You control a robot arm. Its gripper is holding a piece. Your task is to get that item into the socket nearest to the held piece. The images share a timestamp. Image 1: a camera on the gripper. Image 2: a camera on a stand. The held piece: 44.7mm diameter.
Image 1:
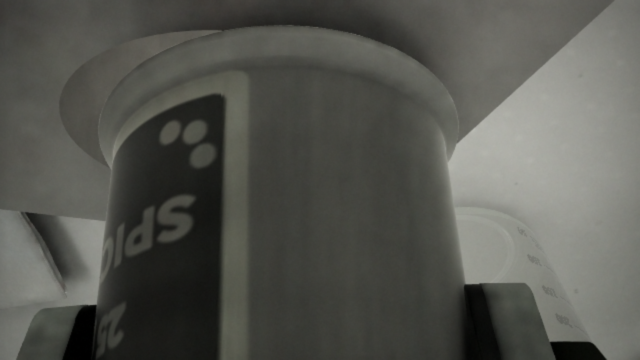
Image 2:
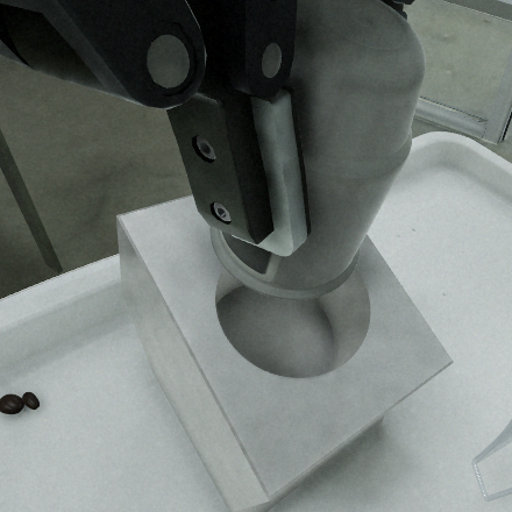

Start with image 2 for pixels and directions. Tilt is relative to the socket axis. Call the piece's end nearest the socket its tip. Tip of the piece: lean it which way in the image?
Left
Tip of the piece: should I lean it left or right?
Left.
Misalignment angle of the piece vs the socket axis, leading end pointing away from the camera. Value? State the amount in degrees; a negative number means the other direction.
-2.4
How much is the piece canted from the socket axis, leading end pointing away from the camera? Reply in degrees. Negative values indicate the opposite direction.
-2.4
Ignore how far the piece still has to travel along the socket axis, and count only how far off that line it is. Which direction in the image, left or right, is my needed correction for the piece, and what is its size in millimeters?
Right, 12 mm
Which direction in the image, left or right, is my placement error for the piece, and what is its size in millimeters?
Left, 12 mm
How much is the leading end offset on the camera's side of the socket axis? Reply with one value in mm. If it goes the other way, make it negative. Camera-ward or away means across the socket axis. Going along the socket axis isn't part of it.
-12
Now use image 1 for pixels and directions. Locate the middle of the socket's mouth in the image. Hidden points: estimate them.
x=226, y=129
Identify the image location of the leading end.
x=280, y=134
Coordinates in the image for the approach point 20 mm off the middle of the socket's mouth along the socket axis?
x=221, y=253
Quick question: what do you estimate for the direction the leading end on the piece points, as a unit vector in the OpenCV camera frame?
[-0.04, -0.86, 0.51]
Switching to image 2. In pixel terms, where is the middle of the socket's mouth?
x=298, y=299
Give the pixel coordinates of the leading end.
x=287, y=237
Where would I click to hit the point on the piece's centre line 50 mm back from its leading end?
x=332, y=111
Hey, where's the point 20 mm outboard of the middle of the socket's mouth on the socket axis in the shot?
x=317, y=270
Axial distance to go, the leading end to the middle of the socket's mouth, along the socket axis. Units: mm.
9 mm
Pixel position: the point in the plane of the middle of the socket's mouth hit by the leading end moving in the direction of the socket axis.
x=280, y=252
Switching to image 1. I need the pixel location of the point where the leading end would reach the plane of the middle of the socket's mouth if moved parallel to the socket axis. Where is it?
x=281, y=74
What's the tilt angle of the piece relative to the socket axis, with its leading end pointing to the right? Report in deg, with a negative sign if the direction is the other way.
-0.9
